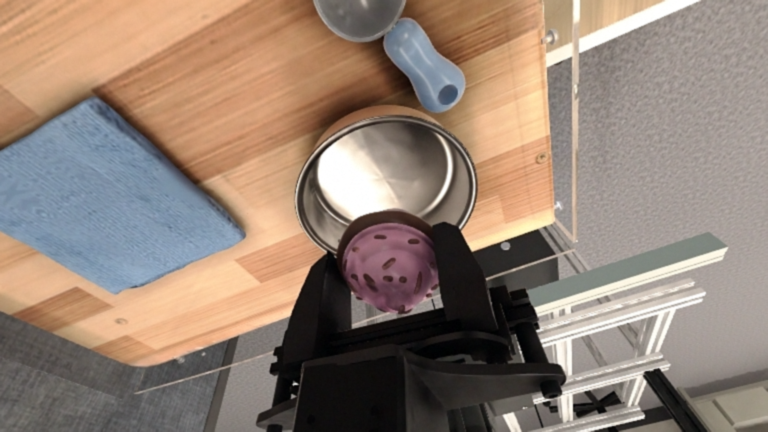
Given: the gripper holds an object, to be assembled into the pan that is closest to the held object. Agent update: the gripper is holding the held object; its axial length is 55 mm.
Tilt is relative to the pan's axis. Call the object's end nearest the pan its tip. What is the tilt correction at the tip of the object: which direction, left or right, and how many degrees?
Left, 8.7°

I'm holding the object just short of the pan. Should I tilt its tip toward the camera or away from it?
Toward the camera.

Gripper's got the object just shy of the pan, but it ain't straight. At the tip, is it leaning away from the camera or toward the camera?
Away

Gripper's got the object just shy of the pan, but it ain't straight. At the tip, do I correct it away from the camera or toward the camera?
Toward

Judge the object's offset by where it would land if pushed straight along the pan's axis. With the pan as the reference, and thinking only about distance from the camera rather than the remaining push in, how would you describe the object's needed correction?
Closer to the camera

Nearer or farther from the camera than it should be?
farther
